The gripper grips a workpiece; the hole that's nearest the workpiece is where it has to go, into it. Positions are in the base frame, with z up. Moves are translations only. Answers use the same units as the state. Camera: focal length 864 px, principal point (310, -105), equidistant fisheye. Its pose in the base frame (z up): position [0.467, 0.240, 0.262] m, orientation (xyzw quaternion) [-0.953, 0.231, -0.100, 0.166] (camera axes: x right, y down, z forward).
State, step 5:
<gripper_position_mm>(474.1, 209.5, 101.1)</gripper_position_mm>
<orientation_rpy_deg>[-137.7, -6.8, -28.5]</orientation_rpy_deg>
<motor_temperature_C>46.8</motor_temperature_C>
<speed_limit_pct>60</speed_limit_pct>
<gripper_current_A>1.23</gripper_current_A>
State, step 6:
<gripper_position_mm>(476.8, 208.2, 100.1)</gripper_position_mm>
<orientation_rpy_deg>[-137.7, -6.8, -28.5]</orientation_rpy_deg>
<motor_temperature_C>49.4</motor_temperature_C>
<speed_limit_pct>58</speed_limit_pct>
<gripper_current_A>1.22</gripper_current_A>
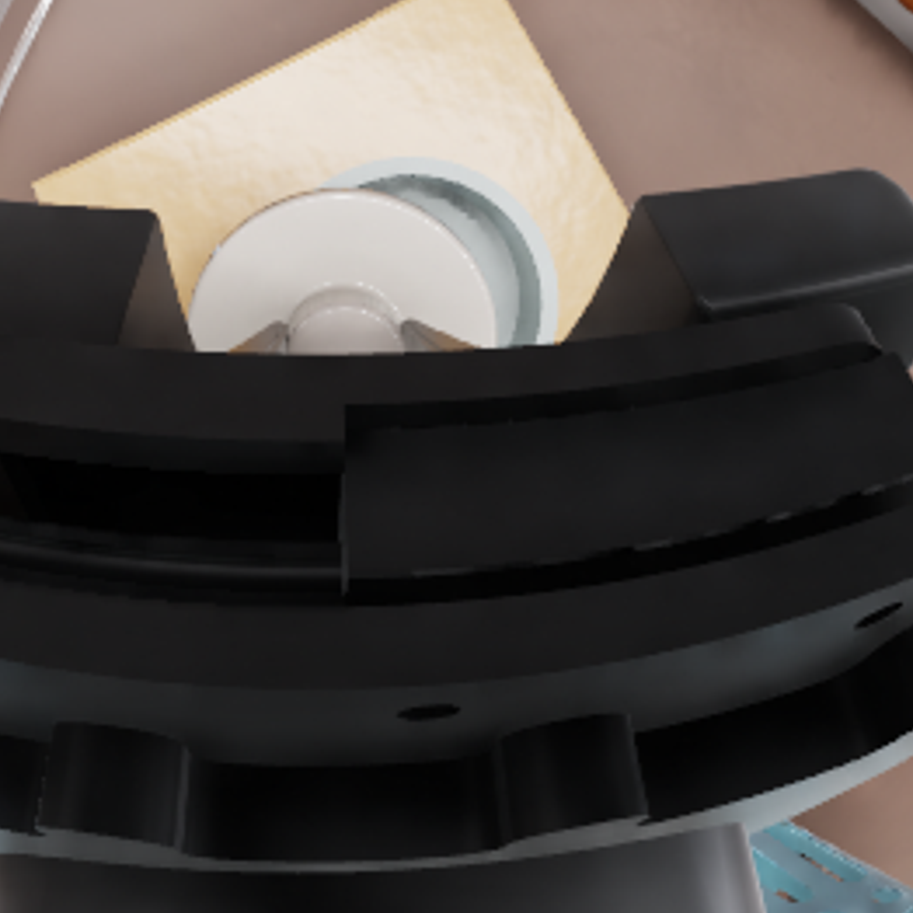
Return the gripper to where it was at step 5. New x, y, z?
(474.1, 209.5, 101.1)
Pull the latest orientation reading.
[-137.7, -6.8, -28.5]
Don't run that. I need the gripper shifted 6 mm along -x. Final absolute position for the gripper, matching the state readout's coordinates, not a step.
(470.8, 208.2, 100.1)
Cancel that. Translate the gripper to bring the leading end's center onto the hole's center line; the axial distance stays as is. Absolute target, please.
(495.3, 200.7, 100.1)
